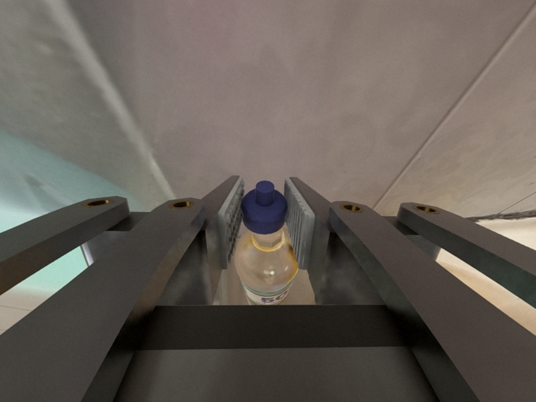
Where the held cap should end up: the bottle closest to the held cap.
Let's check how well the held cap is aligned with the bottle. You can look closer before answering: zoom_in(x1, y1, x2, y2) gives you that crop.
zoom_in(220, 150, 320, 250)
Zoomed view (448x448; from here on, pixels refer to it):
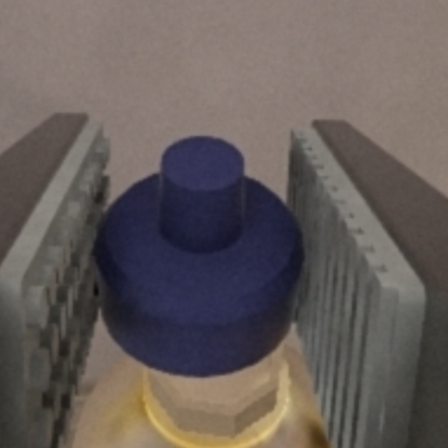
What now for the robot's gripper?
Tilt the held cap's tail end 4° closer to the camera, pivoting on its bottom. Shift the held cap 2.6 mm right. Then push it straight on.
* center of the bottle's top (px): (217, 352)
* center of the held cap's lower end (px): (198, 294)
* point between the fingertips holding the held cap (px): (199, 206)
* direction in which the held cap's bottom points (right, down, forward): [-0.04, 0.70, 0.71]
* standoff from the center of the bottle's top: 14.9 mm
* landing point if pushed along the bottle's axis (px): (198, 355)
